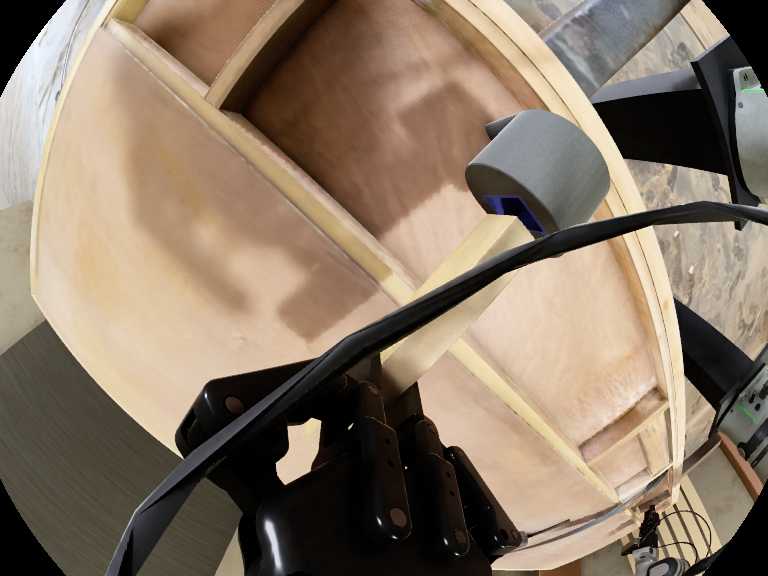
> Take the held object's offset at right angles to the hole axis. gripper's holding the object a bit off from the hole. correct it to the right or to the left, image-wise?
to the left

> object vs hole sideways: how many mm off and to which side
5 mm, right

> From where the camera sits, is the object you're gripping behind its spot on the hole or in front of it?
Behind

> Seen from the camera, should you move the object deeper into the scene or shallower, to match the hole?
Shallower
